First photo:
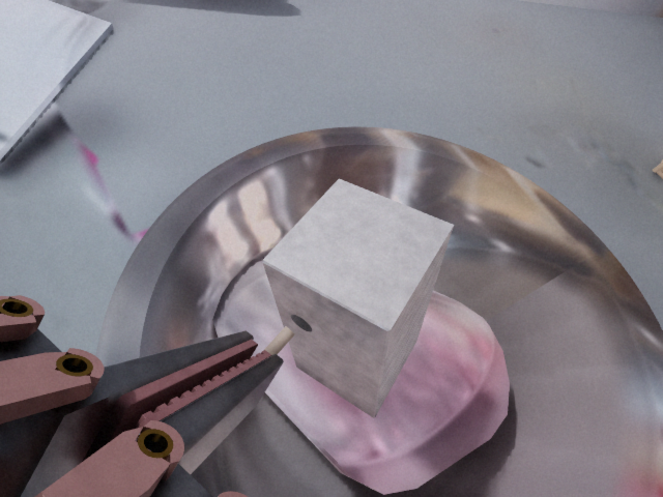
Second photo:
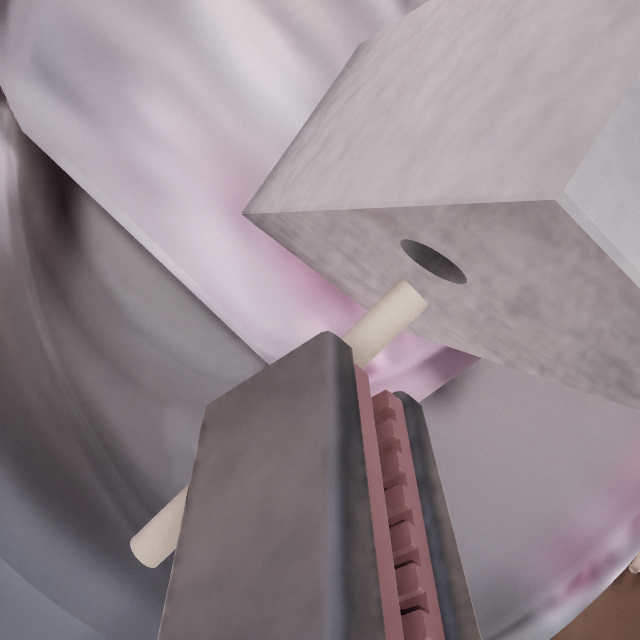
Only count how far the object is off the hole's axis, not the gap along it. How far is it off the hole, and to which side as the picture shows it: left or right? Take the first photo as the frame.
2 mm to the left
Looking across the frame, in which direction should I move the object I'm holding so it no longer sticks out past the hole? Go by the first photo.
To the right.
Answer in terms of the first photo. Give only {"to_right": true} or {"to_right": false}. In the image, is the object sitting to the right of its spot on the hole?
{"to_right": false}
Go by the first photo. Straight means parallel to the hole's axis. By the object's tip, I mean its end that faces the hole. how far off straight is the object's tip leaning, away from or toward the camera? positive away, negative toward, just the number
-13°
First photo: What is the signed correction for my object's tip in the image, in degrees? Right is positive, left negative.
-4°
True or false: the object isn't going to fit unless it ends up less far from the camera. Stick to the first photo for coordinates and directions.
False
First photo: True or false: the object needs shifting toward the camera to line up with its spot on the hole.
False
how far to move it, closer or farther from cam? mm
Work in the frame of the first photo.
farther, 2 mm
